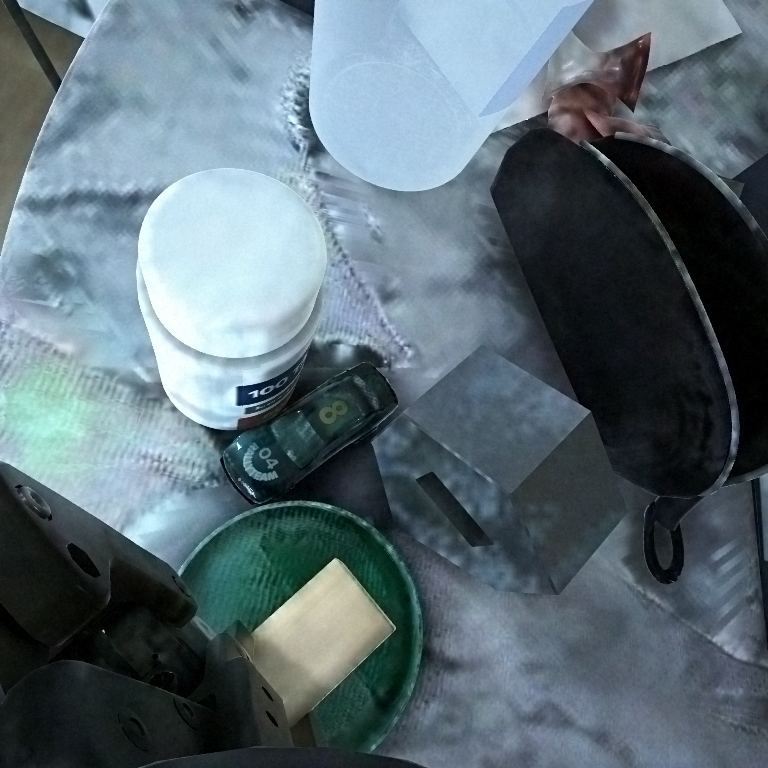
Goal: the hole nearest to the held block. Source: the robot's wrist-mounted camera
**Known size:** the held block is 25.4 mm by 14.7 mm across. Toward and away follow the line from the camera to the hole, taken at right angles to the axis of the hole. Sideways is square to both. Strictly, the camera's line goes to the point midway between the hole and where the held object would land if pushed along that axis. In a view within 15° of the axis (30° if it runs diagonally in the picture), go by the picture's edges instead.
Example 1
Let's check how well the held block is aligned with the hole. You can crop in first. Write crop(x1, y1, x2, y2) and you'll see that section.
crop(250, 350, 590, 690)
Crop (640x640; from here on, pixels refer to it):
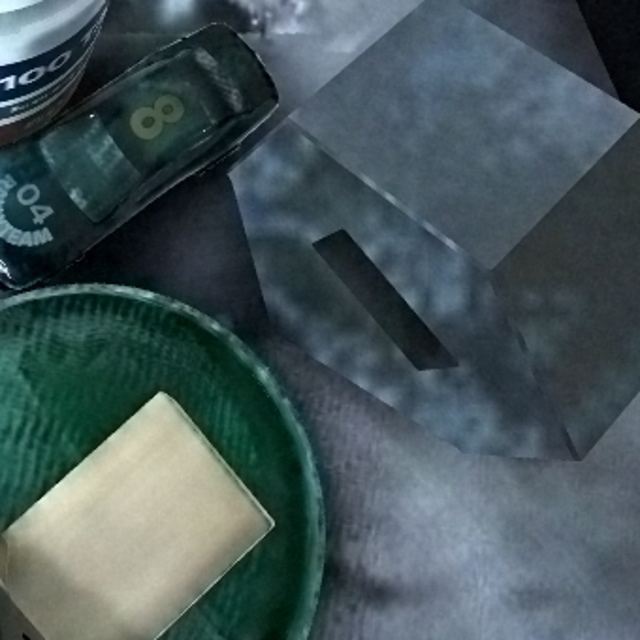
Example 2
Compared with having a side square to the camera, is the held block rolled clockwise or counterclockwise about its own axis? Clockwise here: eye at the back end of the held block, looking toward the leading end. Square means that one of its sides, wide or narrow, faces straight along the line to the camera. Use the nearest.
Counterclockwise
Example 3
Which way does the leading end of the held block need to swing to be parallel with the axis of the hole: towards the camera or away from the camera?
Away
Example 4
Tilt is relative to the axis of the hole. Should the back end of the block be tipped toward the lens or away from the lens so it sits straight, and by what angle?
Toward the lens, 11°
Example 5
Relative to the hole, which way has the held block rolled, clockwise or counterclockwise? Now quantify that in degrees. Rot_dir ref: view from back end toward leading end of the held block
15 deg counterclockwise
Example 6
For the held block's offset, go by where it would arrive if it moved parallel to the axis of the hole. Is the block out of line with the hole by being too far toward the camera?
No
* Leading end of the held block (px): (220, 457)
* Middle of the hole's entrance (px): (382, 302)
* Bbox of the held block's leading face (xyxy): [161, 389, 276, 525]
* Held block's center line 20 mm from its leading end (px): (119, 551)
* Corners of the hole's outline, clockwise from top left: (310, 243), (343, 228), (461, 366), (418, 370)
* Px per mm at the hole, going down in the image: 6.5
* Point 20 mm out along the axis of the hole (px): (292, 390)
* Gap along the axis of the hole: 32.9 mm
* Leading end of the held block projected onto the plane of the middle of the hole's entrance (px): (364, 315)
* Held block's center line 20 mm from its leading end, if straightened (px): (120, 555)
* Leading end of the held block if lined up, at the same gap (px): (230, 452)
